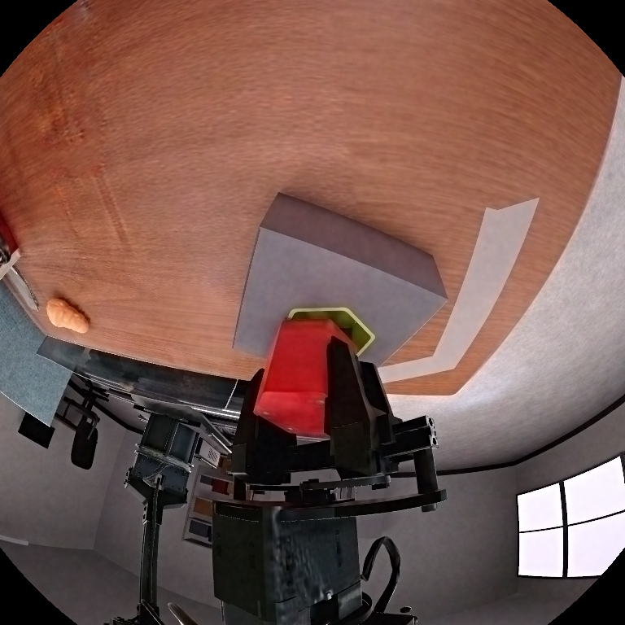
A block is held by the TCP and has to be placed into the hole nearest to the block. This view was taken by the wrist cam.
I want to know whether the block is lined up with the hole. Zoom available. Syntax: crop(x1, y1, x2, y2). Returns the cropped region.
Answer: crop(180, 260, 400, 480)
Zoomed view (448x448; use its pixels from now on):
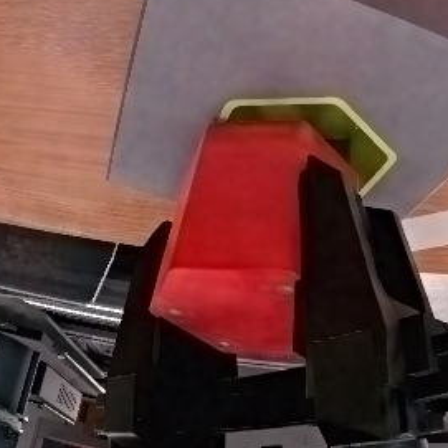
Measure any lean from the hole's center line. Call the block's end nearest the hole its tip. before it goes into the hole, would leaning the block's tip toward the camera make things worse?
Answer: no
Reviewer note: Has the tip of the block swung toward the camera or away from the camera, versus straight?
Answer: The tip has swung 6° away from the camera.
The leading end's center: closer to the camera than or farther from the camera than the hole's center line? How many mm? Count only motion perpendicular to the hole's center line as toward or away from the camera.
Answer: 3.2 mm farther
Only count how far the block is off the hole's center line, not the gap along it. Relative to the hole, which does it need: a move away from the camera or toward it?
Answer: toward
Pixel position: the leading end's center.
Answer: [269, 178]
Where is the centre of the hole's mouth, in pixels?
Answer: [296, 160]
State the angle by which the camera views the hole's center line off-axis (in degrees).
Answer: 53
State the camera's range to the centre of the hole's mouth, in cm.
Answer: 13.6 cm
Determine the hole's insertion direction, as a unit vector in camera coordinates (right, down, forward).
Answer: [0.11, -0.73, 0.67]
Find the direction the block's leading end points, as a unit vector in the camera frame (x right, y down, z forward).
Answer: [0.11, -0.66, 0.74]
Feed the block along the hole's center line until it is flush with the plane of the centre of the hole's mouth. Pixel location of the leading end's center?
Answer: [271, 165]
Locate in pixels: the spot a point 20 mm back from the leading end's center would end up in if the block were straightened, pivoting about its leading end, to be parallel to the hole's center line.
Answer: [260, 249]
